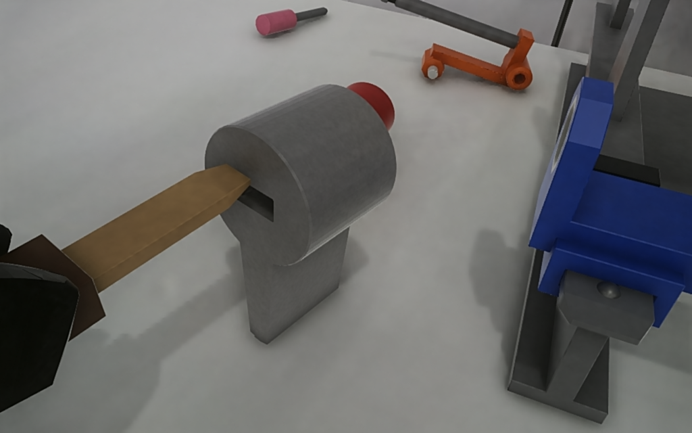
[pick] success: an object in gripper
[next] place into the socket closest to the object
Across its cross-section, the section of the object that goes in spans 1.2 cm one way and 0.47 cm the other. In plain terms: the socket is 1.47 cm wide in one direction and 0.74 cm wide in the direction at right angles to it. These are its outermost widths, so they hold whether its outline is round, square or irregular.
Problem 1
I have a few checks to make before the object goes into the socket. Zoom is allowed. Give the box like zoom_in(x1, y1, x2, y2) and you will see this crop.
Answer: zoom_in(30, 40, 310, 320)
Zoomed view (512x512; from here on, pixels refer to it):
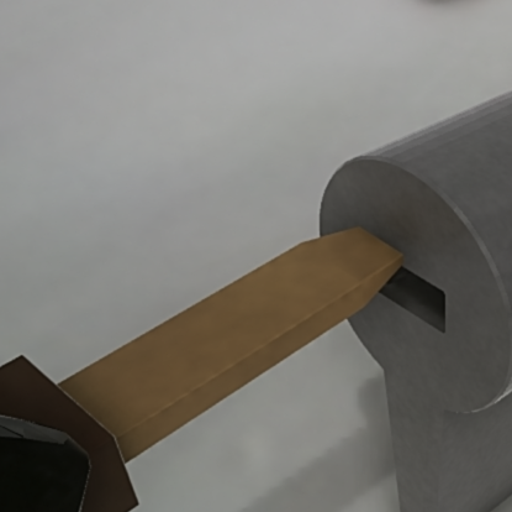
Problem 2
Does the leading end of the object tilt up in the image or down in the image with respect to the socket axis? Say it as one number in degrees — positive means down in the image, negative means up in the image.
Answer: -3.9
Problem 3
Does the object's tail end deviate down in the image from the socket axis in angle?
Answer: Yes
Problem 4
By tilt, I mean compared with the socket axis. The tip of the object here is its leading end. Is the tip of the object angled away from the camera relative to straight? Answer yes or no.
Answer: no
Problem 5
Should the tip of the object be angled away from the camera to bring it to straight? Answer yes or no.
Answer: yes
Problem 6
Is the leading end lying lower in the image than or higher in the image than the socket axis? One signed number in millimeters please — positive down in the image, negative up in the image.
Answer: -7.6
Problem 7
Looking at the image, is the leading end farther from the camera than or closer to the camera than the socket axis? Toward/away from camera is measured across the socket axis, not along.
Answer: Closer
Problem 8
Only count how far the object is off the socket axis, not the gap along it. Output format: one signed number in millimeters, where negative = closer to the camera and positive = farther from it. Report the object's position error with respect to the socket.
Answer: -3.2
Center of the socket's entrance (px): (409, 291)
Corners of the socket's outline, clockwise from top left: (373, 248), (445, 292), (445, 334), (375, 290)
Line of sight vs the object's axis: 60.0°
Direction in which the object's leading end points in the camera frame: [0.63, -0.50, 0.59]
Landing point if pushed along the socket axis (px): (393, 237)
